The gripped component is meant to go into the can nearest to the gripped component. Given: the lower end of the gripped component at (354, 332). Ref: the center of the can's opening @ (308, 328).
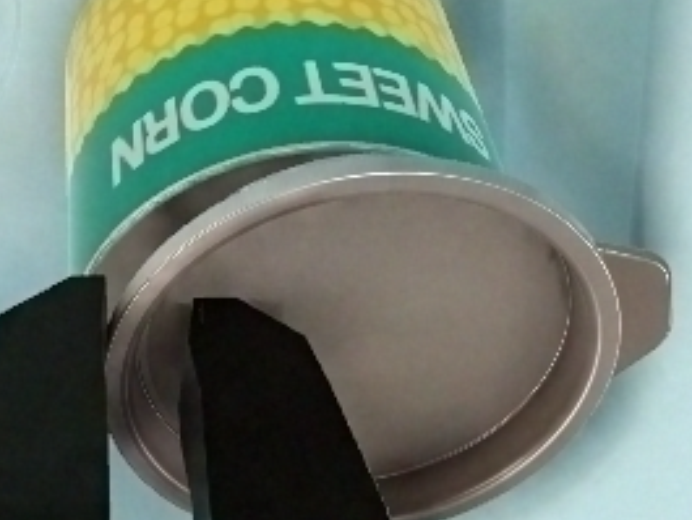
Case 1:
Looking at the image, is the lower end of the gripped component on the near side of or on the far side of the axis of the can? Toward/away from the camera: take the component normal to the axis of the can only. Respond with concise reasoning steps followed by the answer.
Leading end at (354, 332), can at (308, 328)
Gap along the axis ≈ 5.0 mm
Pushed straight in, it lands at (347, 303)
Its miss has a component of 16.7 px to the near side
Scale that way ≈ 5.31 px/mm
Offset = 16.7 / 5.31 = 3.1 mm
So: Near side
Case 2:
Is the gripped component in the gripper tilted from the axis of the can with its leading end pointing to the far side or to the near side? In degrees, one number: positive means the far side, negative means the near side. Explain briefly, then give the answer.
If it were straight, the gripped component would be seen about 48° from end-on
It's seen about 45° from end-on
Its back end leans 48 - 45 = 3° to the near side, so its leading end points to the far side
So: 3
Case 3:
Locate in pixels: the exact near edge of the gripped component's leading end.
(320, 156)
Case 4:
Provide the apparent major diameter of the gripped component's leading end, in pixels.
445 px
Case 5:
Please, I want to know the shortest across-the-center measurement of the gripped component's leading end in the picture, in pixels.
316 px
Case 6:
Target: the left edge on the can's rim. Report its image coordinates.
(88, 375)
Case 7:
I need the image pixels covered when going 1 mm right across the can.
7.8
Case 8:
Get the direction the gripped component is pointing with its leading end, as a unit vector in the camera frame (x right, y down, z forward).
[-0.13, -0.69, 0.71]
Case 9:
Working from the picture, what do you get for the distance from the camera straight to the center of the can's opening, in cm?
16.2 cm
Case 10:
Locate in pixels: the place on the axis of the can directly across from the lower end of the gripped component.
(314, 357)
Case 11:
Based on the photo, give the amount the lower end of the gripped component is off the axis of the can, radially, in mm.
6.4 mm
